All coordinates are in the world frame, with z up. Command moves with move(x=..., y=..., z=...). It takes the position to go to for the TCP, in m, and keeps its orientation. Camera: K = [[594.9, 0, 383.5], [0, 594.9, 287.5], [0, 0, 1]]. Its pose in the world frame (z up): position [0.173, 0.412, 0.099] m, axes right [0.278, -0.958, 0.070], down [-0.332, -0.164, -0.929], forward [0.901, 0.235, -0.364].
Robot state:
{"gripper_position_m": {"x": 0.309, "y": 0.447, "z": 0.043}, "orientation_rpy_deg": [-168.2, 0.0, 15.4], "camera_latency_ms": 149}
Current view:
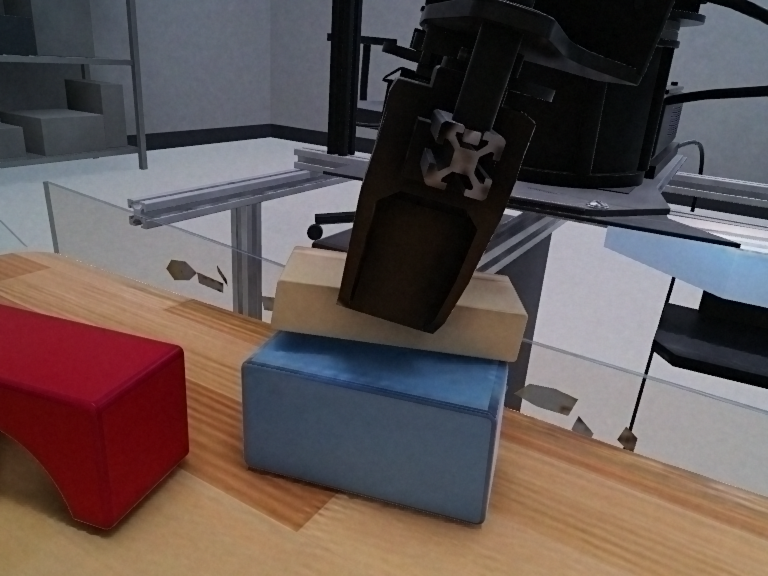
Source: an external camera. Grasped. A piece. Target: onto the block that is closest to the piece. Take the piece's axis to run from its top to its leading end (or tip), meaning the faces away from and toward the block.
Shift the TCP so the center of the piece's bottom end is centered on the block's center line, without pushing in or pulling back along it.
move(x=0.295, y=0.447, z=0.043)
